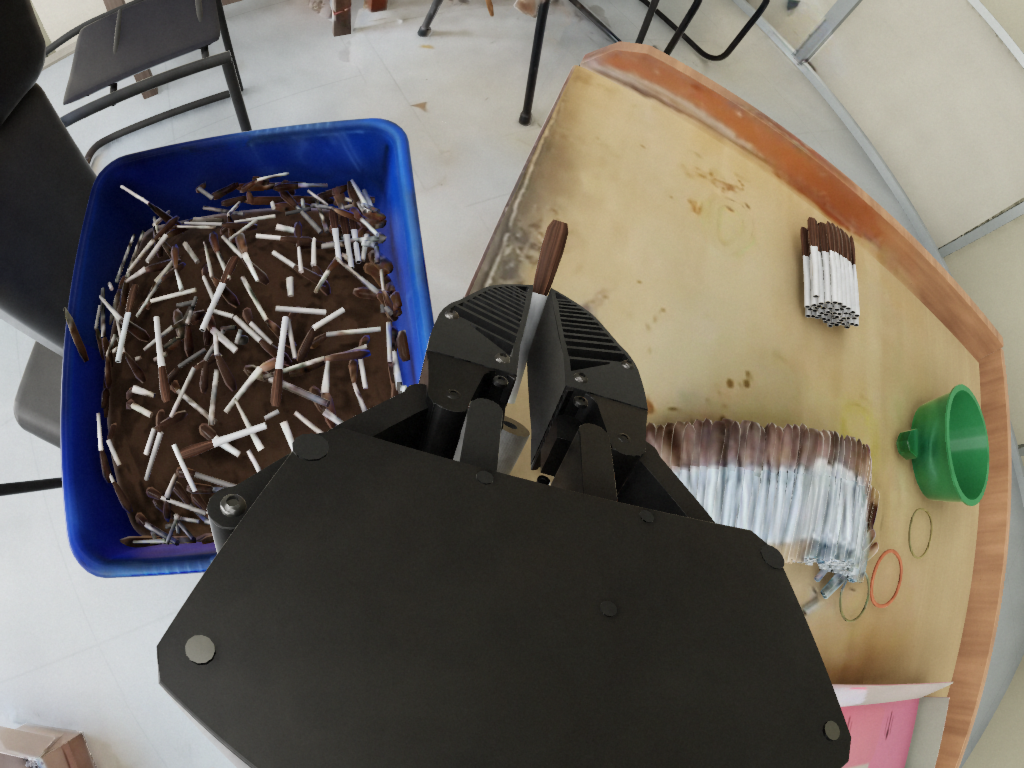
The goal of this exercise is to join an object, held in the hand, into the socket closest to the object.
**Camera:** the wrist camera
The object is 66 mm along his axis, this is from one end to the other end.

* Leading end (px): [508, 401]
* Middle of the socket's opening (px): [510, 425]
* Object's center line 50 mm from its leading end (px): [547, 265]
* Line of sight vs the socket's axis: 71.8°
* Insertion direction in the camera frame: [-0.42, 0.88, 0.24]
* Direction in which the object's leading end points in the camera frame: [-0.26, 0.93, 0.24]
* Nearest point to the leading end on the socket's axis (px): [520, 404]
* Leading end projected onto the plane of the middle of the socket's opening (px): [498, 423]
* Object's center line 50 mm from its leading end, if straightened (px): [570, 274]
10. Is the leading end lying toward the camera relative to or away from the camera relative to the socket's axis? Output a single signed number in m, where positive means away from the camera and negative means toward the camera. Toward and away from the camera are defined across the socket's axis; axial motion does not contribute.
-0.0040
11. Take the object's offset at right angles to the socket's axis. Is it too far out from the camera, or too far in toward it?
Too far in toward the camera, 4.0 mm.
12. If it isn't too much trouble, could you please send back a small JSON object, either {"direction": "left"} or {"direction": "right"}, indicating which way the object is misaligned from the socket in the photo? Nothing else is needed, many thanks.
{"direction": "left"}
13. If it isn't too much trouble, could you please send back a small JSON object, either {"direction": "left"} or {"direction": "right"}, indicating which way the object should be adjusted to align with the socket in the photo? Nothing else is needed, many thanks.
{"direction": "right"}
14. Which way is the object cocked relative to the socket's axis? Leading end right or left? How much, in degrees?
Right, 9.5°
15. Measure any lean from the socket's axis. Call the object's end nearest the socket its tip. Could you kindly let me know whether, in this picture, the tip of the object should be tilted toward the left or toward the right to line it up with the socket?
The tip should be tilted toward the left.
